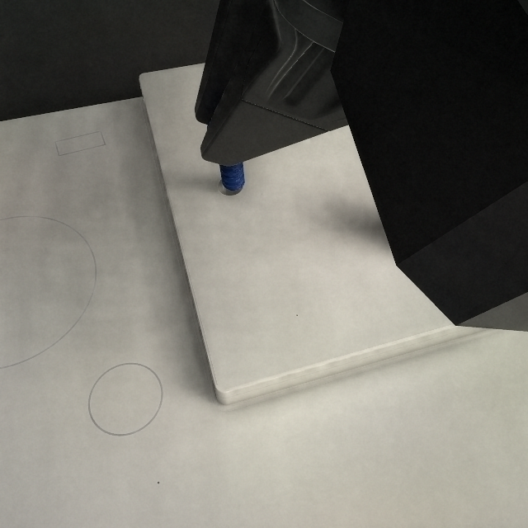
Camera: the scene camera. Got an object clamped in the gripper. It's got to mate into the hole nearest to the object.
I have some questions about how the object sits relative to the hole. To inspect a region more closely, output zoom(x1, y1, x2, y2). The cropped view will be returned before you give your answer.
zoom(190, 120, 290, 220)
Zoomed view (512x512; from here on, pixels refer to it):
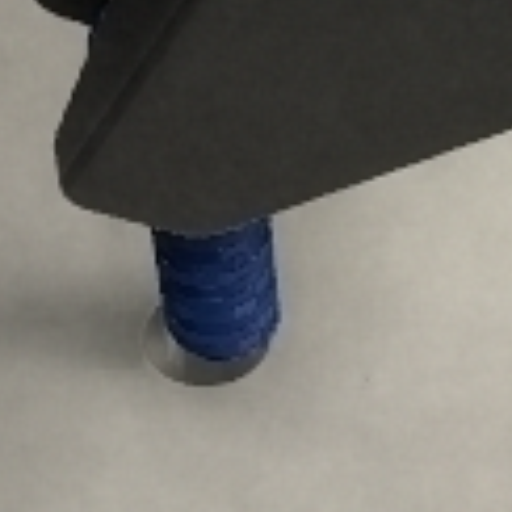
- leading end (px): (223,318)
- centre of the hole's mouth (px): (205,336)
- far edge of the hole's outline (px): (203,290)
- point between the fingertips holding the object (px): (126,122)
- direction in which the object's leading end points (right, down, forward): [0.02, 0.45, 0.89]
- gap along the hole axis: 3.1 mm
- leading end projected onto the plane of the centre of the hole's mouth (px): (224,347)
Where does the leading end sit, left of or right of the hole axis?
right
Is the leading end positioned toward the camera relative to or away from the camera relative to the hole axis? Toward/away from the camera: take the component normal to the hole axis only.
toward
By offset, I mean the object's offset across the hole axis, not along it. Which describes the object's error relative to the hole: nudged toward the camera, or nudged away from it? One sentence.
It's nudged toward the camera.
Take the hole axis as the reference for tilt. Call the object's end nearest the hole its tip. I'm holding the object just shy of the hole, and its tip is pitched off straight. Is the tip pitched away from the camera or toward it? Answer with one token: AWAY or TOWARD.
AWAY
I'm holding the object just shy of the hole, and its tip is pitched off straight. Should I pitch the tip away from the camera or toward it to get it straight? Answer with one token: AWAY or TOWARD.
TOWARD
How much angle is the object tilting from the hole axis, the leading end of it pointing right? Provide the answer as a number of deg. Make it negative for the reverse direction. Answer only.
3
